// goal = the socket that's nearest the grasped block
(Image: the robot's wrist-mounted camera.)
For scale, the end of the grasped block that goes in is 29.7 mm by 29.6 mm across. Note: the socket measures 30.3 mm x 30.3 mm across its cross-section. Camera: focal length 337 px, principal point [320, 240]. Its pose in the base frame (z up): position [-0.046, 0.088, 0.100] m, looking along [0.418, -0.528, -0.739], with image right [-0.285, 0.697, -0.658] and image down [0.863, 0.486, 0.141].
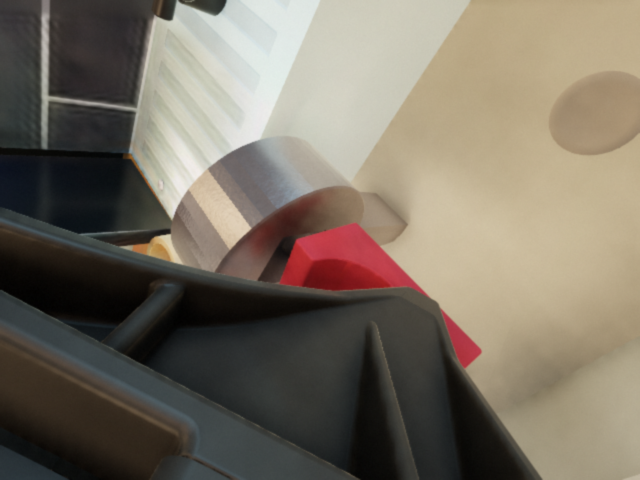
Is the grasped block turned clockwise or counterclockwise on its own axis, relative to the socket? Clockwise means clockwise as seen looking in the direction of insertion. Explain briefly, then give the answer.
Across its leading end, its midline runs from [283, 267] to [342, 247]
Matched to the socket, that would run from [286, 262] to [339, 252]
So it's rolled about 11° counterclockwise
Final answer: Counterclockwise

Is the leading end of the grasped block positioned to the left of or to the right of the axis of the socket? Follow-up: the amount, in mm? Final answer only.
6.9 mm right

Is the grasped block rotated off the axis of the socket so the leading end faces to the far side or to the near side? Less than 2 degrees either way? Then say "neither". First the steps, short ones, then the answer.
Leading end at [315, 257]
10 mm back along its center line: [330, 276]
If it were straight, that would be at [331, 276]
The difference has a component of 0.5 px to the near side
At about 0.81 px/mm, that's 0.5 / 0.81 = 0.6 mm
Its back end leans asin(0.6 / 10) = 3° that way, so its leading end points to the far side
Final answer: Far side

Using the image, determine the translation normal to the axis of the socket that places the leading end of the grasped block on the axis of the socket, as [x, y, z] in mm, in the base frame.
[10.8, -3.1, -2.4]

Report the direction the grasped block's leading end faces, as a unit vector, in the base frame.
[-0.23, -0.97, -0.05]

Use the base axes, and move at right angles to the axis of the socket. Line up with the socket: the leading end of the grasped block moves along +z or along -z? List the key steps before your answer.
Move right ≈ -6.9 mm, along [-0.73, 0.21, -0.65]
Move to the far side ≈ 9.1 mm, along [0.63, -0.18, -0.76]
z: -6.9 × -0.65 + 9.1 × -0.76 = -2.4 mm
Final answer: -z

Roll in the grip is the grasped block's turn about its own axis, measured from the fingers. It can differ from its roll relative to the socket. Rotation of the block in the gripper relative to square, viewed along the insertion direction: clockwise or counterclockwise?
Counterclockwise

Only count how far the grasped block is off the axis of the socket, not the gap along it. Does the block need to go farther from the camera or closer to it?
Farther from the camera, by 9.1 mm.

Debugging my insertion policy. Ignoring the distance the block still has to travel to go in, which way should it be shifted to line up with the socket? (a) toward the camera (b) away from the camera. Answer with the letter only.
b
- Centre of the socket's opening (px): [294, 258]
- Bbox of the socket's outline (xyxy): [251, 228, 334, 290]
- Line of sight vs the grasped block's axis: 65 degrees
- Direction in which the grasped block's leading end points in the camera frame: [-0.58, -0.68, 0.45]
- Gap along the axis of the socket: 8.8 mm
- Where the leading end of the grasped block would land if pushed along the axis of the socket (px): [301, 240]
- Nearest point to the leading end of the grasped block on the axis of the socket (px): [306, 274]
